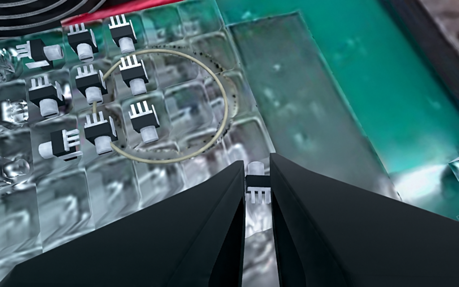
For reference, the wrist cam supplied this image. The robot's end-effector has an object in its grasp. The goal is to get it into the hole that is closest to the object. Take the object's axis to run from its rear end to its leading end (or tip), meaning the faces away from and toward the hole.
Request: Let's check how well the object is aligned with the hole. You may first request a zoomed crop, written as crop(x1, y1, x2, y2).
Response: crop(150, 100, 310, 260)
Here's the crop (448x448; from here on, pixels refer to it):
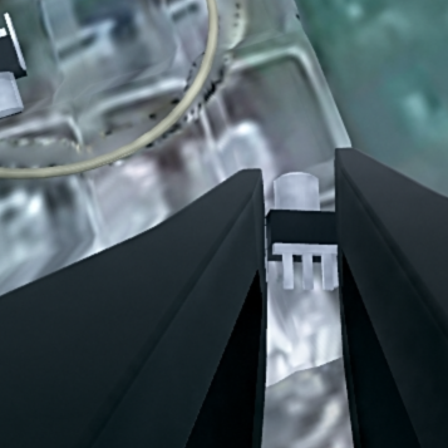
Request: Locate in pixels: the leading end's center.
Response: [291, 246]
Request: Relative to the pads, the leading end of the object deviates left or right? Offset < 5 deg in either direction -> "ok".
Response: left
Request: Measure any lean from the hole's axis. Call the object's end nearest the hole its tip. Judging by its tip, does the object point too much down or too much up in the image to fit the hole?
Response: down
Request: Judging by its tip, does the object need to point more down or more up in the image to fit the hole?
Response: up
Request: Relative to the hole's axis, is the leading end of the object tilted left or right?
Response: left
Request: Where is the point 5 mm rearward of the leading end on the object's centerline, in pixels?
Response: [298, 236]
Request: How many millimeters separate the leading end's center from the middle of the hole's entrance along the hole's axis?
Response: Can't tell exactly from nearly end-on: roughly 0 to 4 mm. A side view would help.
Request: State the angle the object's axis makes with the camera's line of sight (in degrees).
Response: 19 deg
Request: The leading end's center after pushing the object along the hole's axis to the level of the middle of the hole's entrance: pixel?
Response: [289, 247]
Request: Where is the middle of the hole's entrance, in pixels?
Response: [327, 263]
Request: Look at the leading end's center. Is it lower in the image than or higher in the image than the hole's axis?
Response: higher
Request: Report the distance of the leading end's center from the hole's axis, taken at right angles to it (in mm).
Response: 5.8 mm
